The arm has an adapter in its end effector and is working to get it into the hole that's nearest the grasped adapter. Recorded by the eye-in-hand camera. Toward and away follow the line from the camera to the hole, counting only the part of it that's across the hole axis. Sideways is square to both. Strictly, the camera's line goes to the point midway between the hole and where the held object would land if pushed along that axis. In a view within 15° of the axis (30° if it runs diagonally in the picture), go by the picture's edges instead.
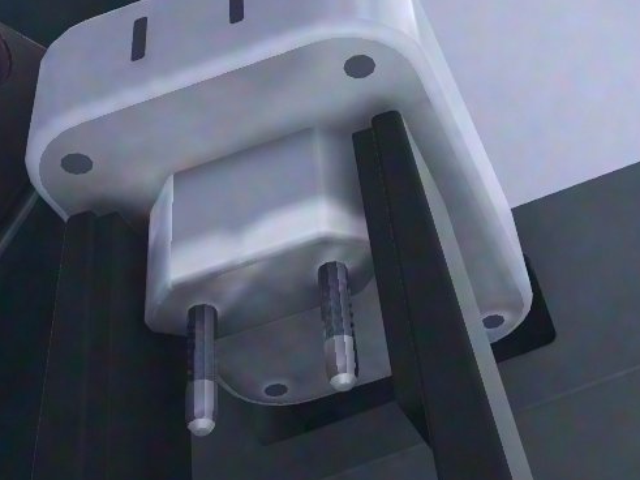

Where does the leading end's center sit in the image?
(391, 330)
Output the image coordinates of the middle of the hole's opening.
(396, 346)
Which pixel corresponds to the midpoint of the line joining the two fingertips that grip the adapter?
(263, 212)
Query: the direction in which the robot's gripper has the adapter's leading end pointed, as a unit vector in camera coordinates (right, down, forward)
[0.29, 0.65, 0.70]
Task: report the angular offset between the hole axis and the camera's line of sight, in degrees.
35°
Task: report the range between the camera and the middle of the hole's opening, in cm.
21.4 cm
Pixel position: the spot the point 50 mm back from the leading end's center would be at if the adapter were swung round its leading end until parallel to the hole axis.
(296, 174)
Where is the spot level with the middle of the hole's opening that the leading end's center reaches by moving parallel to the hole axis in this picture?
(395, 337)
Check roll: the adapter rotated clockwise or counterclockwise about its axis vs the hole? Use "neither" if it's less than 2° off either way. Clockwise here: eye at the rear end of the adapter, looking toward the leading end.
Clockwise
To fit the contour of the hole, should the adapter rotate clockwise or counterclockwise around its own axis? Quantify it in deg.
Counterclockwise, 4°
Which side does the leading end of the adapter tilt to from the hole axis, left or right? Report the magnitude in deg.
Right, 1°
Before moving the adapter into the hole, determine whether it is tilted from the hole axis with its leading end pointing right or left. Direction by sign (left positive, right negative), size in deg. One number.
-1
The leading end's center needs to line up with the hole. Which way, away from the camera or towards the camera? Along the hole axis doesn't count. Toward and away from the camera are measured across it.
Towards
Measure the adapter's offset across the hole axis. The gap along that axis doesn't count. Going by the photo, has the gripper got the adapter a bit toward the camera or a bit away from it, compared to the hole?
A bit away from the camera, 1.8 mm.
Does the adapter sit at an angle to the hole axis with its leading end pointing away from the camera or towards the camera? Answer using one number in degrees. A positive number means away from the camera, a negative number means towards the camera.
-1
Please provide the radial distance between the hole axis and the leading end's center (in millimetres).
1.9 mm
